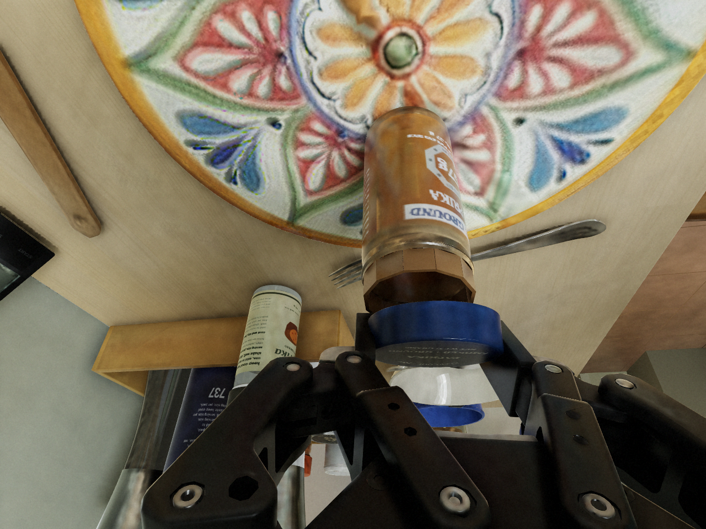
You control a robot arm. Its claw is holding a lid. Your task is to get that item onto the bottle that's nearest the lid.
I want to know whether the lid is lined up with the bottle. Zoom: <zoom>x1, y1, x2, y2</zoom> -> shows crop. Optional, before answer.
<zoom>330, 190, 610, 470</zoom>
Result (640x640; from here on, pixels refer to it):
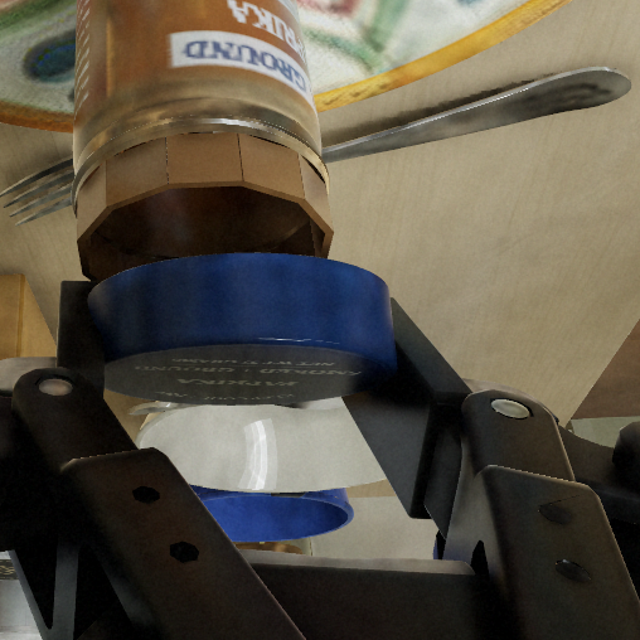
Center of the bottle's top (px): [202, 255]
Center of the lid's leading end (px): [234, 301]
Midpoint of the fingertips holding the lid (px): [216, 330]
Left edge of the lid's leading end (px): [89, 305]
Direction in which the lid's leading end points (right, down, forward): [0.03, -0.91, 0.42]
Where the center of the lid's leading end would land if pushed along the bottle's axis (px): [230, 264]
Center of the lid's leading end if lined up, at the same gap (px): [205, 292]
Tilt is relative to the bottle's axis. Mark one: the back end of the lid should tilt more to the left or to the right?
right
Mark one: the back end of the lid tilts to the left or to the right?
left
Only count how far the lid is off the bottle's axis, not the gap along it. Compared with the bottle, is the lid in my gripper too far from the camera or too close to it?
It's too far from the camera.
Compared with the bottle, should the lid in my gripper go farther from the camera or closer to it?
It should go closer to the camera.
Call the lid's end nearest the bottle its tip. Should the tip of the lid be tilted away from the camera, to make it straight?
Yes
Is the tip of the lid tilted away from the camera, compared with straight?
No
